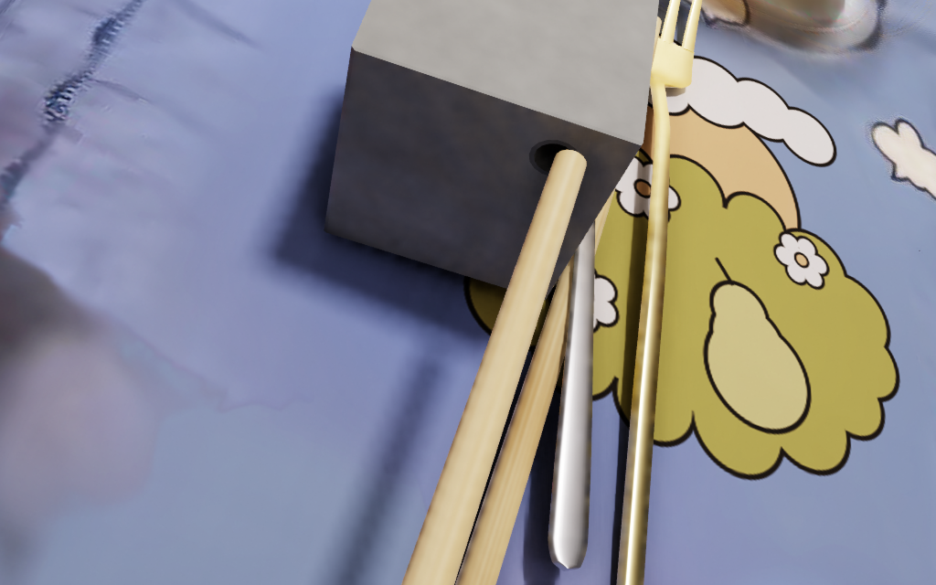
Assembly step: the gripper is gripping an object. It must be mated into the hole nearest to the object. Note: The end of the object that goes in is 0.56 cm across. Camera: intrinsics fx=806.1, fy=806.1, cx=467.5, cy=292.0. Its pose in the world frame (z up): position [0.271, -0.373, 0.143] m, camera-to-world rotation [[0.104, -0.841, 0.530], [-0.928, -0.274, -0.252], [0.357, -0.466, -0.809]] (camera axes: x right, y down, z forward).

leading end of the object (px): (571, 158)
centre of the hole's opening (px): (554, 158)
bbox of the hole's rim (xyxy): [534, 143, 575, 173]
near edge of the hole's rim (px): (557, 143)
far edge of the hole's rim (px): (552, 173)
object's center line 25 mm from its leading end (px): (531, 276)
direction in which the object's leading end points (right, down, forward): [0.31, -0.79, 0.53]
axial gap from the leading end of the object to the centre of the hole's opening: 4 mm
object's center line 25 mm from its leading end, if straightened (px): (550, 279)
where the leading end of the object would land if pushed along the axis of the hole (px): (574, 142)
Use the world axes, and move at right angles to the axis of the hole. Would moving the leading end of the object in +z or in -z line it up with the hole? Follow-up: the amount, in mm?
5 mm -z
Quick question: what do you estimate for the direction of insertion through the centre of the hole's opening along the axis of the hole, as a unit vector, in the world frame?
[0.99, -0.10, 0.00]
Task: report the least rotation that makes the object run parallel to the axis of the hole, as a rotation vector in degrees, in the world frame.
[0, 3, 6]
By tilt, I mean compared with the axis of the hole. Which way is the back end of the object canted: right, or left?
It's canted left.
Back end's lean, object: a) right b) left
b
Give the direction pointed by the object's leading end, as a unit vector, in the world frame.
[0.98, -0.20, 0.04]
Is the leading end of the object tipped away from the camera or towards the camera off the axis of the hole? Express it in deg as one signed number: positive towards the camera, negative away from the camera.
0
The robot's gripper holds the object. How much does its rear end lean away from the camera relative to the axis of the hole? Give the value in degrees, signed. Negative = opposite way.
0
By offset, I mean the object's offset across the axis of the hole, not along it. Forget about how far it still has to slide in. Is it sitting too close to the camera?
Yes
